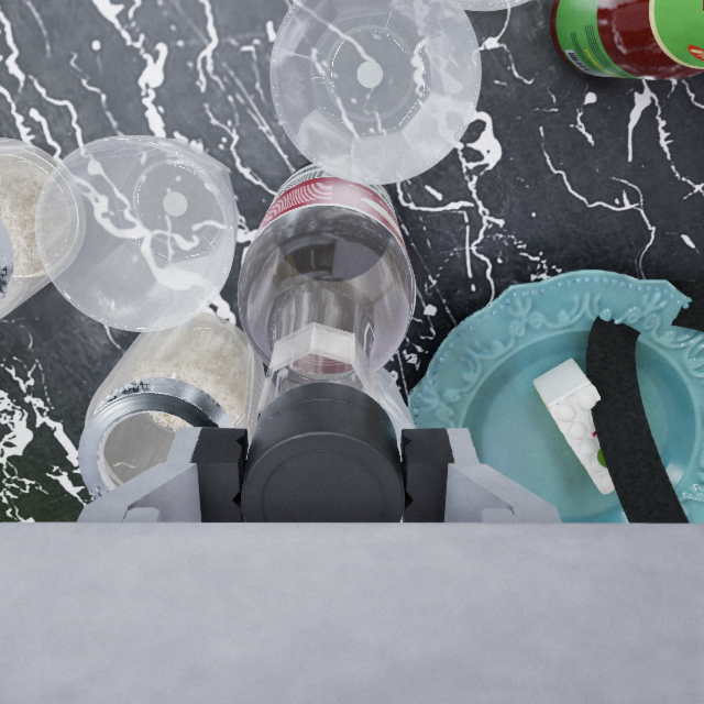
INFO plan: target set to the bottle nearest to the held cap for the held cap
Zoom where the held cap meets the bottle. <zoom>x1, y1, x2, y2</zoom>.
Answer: <zoom>210, 270, 450, 510</zoom>
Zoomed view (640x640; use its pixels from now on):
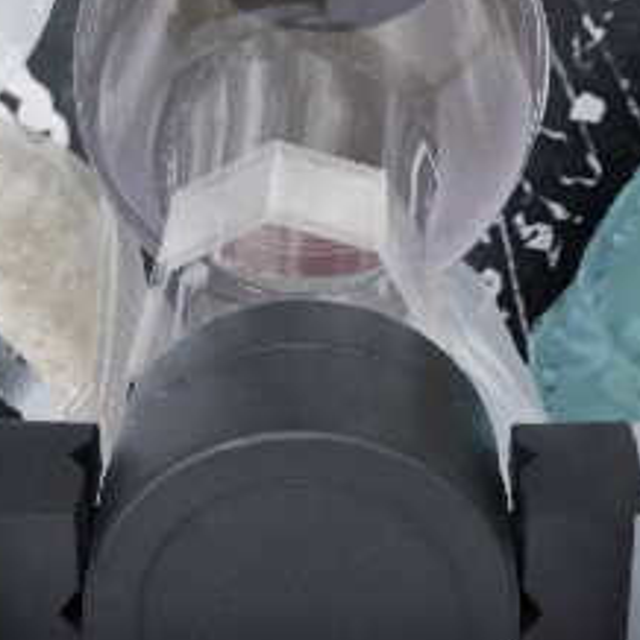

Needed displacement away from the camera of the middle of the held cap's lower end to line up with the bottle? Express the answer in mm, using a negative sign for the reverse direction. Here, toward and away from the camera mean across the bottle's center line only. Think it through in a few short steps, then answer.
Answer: Leading end at (305, 469), bottle at (285, 356)
Gap along the axis ≈ 14.4 mm
Pushed straight on, it lands at (309, 399)
Its miss has a component of 41.1 px away from the camera
Scale that way ≈ 9.9 px/mm
Offset = 41.1 / 9.9 = 4.2 mm
Answer: -4.2

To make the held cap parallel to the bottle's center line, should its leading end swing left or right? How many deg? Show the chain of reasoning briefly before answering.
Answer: Leading end at (305, 469)
20 mm back along its center line: (301, 600)
If it were straight, that would be at (299, 585)
The difference has a component of 3.6 px right
At about 12.94 px/mm, that's 3.6 / 12.94 = 0.3 mm
Its rear end leans asin(0.3 / 20) = 1° that way, so its leading end points left
Answer: right, 1°

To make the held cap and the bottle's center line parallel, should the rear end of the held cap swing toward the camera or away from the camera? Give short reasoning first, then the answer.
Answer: Leading end at (305, 469)
20 mm back along its center line: (301, 600)
If it were straight, that would be at (299, 585)
The difference has a component of 14.3 px away from the camera
At about 11.33 px/mm, that's 14.3 / 11.33 = 1.3 mm
Its rear end leans asin(1.3 / 20) = 4° that way, so its leading end points toward the camera
Answer: toward
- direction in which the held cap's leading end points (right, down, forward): [-0.02, -0.40, 0.92]
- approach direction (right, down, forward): [-0.01, -0.34, 0.94]
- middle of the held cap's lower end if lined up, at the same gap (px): (279, 424)
